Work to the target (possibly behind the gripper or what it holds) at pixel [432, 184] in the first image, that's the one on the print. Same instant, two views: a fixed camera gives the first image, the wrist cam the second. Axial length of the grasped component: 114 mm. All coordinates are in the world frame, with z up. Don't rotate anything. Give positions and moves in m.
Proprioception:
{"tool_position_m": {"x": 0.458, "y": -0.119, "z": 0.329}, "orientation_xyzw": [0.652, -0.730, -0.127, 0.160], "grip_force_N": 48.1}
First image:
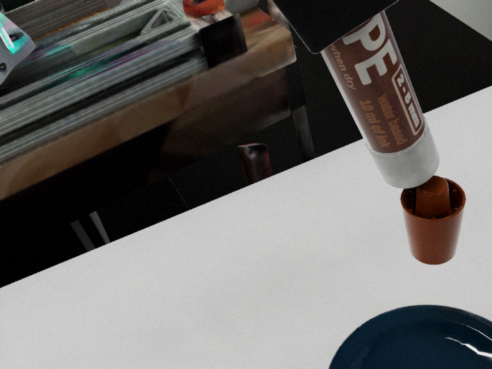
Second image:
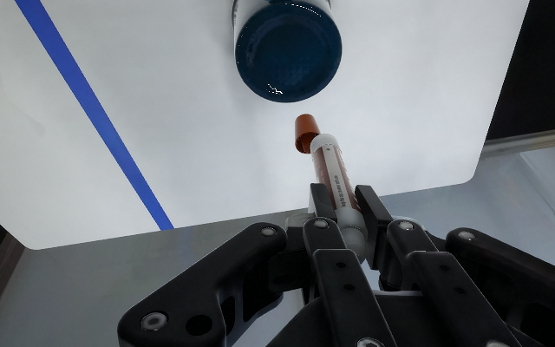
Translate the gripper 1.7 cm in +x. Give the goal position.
{"x": 0.475, "y": -0.119, "z": 0.329}

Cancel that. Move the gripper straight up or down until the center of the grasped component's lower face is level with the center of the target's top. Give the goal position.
{"x": 0.458, "y": -0.119, "z": 0.327}
